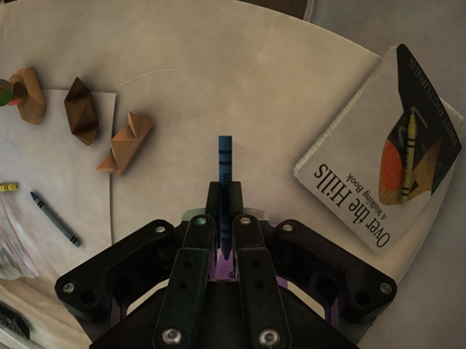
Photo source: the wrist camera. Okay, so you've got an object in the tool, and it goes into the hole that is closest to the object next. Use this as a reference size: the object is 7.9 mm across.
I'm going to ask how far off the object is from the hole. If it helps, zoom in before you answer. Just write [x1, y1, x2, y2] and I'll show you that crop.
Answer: [200, 200, 300, 300]
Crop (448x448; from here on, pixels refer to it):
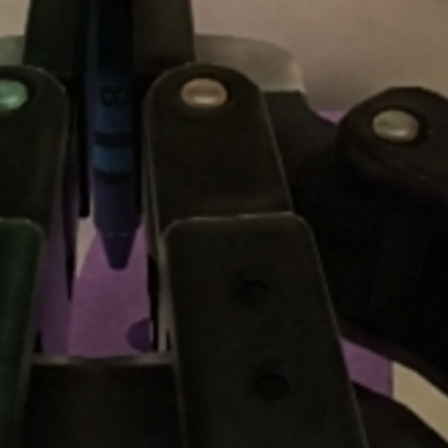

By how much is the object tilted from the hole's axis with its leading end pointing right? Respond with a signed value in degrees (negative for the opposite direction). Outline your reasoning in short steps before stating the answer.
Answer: Leading end at (118, 268)
30 mm back along its center line: (115, 102)
If it were straight, that would be at (97, 105)
The difference has a component of 18.4 px right
At about 6.92 px/mm, that's 18.4 / 6.92 = 2.7 mm
Its tail end leans asin(2.7 / 30) = 5° that way, so its leading end points left
Answer: -5

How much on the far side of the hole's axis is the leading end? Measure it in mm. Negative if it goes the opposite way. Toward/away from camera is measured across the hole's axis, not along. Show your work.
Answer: Leading end at (118, 268), hole at (155, 334)
Gap along the axis ≈ 8.3 mm
Pushed straight in, it lands at (123, 307)
Its miss has a component of 30.7 px farther from the camera
Scale that way ≈ 3.94 px/mm
Offset = 30.7 / 3.94 = 7.8 mm
Answer: +7.8
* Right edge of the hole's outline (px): (184, 331)
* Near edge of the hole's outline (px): (157, 353)
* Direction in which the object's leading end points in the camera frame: [0.00, 0.97, 0.26]
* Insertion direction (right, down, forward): [0.09, 0.96, 0.28]
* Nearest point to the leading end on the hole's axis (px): (150, 294)
